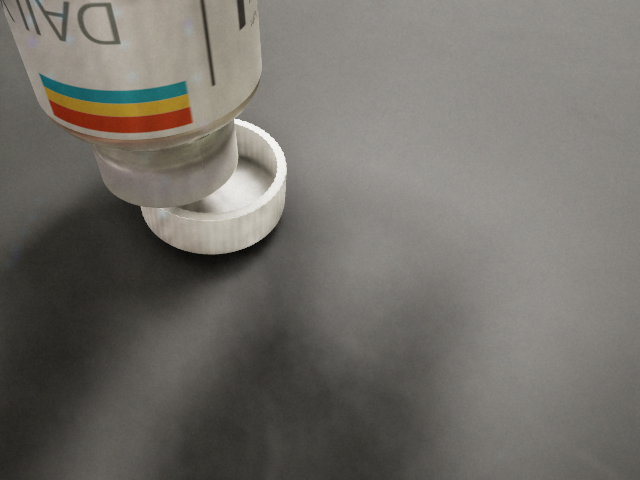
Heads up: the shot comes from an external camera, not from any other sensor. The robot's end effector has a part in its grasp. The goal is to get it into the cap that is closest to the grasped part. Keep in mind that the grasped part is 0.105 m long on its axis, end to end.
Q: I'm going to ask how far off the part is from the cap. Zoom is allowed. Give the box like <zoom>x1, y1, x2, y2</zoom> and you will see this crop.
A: <zoom>0, 0, 380, 380</zoom>
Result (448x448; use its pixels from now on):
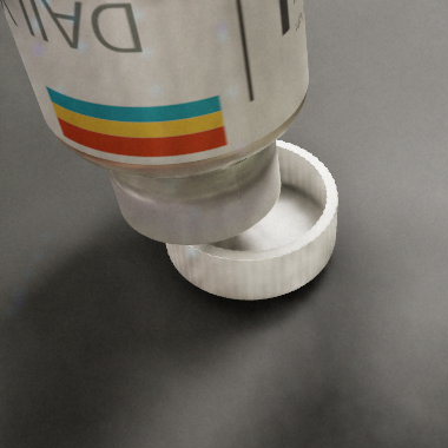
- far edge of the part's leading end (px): (198, 140)
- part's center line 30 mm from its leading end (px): (174, 67)
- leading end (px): (200, 188)
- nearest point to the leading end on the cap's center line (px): (248, 183)
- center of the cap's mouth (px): (249, 193)
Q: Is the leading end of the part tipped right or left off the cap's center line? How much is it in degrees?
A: right, 3.8 degrees
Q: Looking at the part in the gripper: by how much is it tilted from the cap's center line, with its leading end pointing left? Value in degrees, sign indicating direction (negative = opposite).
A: -3.8
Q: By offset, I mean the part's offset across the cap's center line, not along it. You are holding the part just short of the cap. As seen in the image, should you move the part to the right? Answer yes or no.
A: Yes
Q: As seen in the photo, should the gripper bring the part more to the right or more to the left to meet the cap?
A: It should bring it more to the right.
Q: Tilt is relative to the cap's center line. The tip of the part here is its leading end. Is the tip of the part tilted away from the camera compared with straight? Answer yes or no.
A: no
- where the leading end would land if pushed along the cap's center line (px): (202, 199)
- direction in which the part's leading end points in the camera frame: [-0.01, 0.67, 0.74]
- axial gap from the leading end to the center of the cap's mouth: 3.2 mm
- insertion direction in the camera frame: [-0.08, 0.64, 0.77]
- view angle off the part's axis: 50.4 degrees
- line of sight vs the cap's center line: 46.2 degrees
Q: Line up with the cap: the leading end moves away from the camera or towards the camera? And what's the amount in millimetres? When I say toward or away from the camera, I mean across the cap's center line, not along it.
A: away, 0.7 mm
